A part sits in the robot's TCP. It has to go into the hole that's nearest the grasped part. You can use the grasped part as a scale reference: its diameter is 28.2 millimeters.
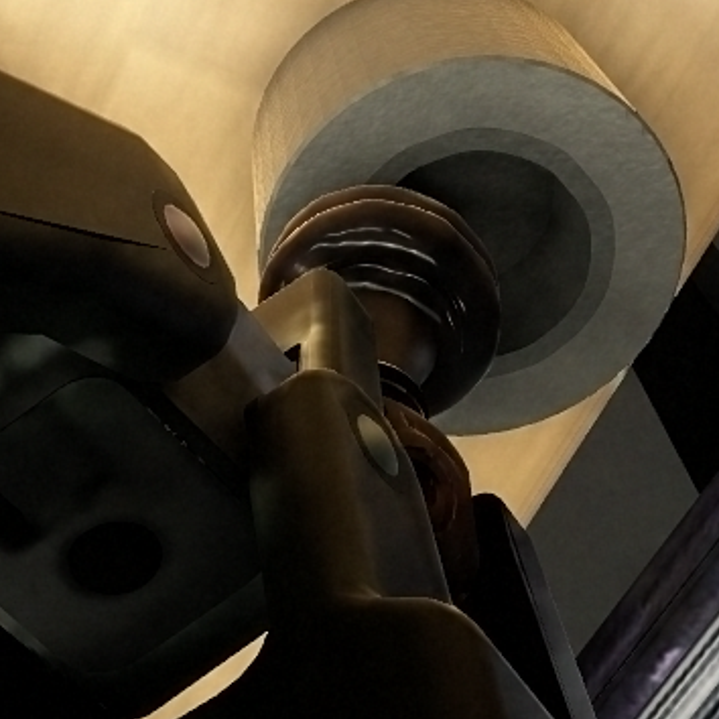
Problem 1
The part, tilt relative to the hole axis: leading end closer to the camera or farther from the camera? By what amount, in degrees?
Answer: Farther, 5°

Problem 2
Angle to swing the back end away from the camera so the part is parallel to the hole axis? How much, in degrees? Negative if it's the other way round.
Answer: 5

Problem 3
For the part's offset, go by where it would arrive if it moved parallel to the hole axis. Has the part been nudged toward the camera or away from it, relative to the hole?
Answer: Toward it

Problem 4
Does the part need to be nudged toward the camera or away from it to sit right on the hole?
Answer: Away from it

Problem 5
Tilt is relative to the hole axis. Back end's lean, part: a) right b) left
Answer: b

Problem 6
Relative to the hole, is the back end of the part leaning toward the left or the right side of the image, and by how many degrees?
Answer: Toward the left side, 9 degrees
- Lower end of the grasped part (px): [380, 287]
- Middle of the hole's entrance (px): [473, 259]
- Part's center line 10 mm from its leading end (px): [376, 328]
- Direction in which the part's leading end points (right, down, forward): [0.15, -0.31, 0.94]
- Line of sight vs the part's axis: 28°
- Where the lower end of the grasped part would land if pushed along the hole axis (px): [372, 252]
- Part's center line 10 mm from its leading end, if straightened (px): [391, 332]
